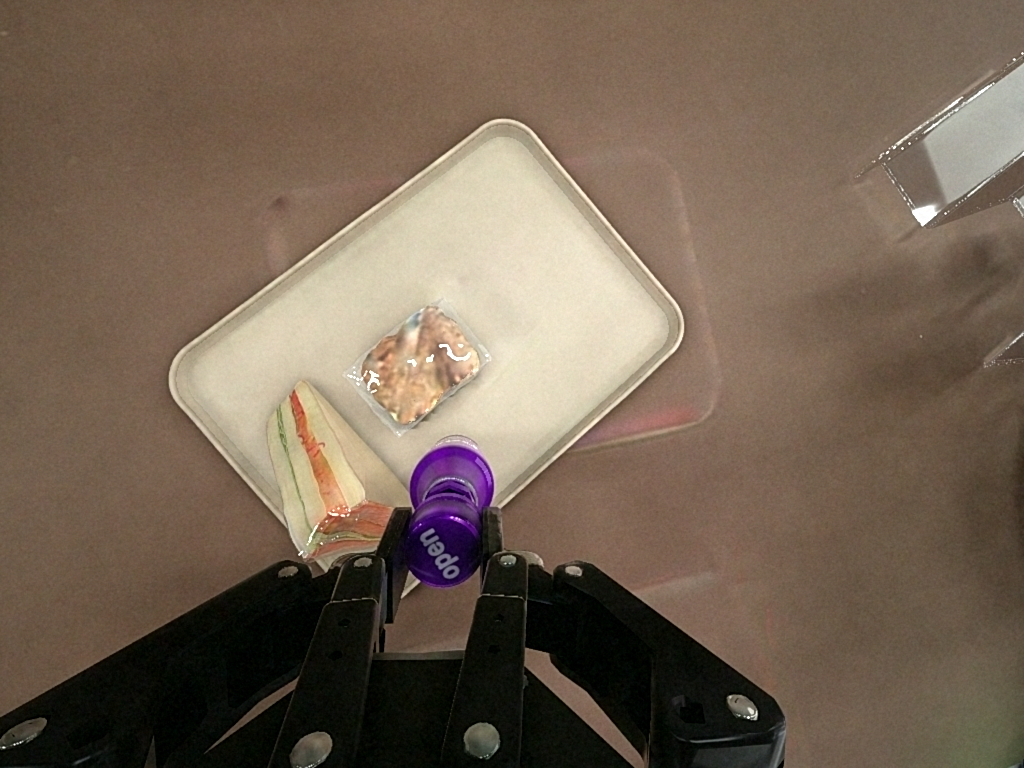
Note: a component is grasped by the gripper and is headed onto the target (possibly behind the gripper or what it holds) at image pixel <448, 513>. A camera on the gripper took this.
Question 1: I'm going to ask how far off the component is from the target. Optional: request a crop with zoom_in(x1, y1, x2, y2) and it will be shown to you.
zoom_in(380, 450, 540, 610)
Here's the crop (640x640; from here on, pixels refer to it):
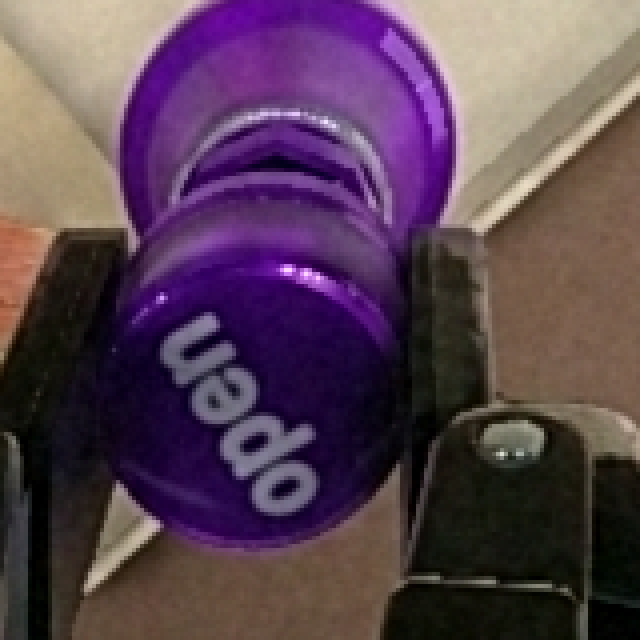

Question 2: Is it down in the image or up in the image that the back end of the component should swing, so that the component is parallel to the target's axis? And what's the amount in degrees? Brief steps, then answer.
Leading end at (270, 314)
10 mm back along its center line: (260, 367)
If it were straight, that would be at (266, 345)
The difference has a component of 22.2 px down in the image
At about 11.24 px/mm, that's 22.2 / 11.24 = 2.0 mm
Its back end leans asin(2.0 / 10) = 12° that way, so its leading end points up in the image
Answer: 12° up

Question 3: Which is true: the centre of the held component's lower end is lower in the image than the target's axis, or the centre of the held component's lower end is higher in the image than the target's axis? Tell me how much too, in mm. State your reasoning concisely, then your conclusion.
Leading end at (270, 314), target at (275, 253)
Gap along the axis ≈ 17.6 mm
Pushed straight on, it lands at (276, 269)
Its miss has a component of 16.6 px down in the image
Scale that way ≈ 9.47 px/mm
Offset = 16.6 / 9.47 = 1.8 mm
Answer: 1.8 mm lower

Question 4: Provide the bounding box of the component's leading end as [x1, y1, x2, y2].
[118, 171, 420, 455]

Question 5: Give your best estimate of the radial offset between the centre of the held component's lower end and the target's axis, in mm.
1.8
